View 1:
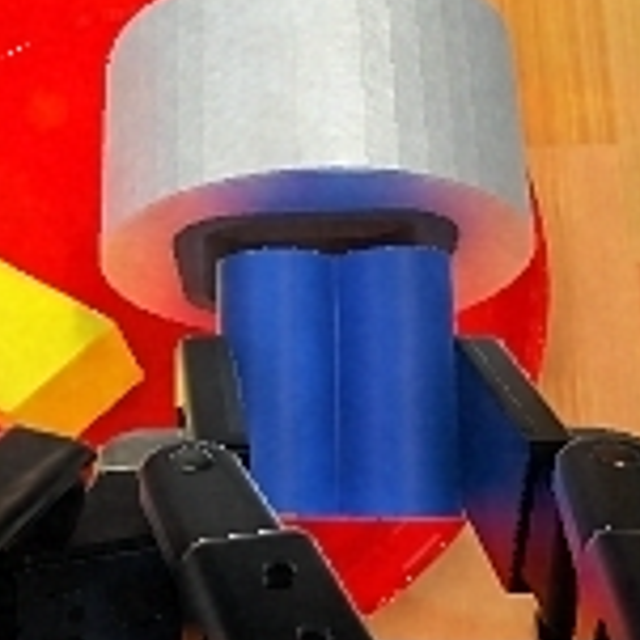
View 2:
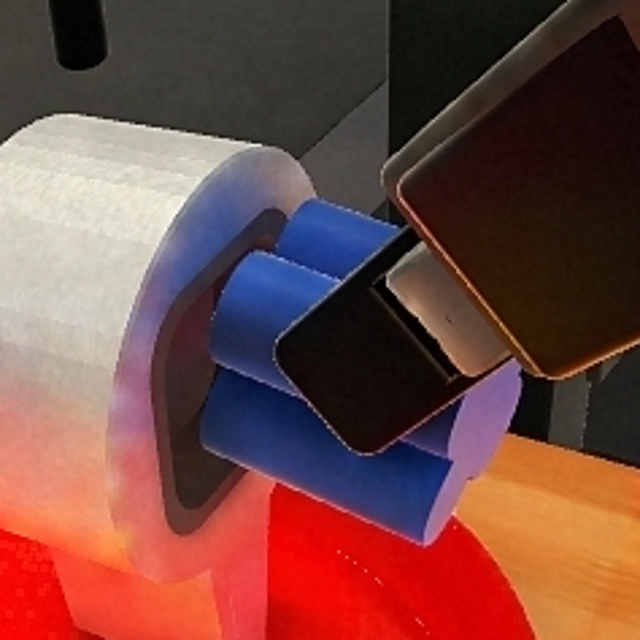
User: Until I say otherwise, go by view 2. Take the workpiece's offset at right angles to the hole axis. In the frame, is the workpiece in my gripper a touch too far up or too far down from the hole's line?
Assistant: up
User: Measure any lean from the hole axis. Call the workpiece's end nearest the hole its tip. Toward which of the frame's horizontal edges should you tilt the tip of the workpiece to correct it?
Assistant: Toward the bottom edge
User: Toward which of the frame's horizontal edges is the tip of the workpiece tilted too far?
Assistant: Toward the top edge
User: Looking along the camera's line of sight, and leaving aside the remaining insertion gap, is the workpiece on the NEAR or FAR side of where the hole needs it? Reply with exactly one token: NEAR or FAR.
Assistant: NEAR
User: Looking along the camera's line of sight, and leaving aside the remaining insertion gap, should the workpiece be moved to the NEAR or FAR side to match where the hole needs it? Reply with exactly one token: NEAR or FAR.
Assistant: FAR
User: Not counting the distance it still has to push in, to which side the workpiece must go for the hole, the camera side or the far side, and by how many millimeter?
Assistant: To the far side, 4 mm.
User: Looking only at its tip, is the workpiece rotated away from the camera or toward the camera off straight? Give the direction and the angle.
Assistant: Toward the camera, 5.3°
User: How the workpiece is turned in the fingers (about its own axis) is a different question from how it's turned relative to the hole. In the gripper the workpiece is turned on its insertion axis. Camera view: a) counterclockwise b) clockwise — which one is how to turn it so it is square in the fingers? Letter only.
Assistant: b
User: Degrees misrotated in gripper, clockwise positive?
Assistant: -5.7°
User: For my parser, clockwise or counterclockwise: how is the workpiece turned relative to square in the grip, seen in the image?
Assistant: counterclockwise
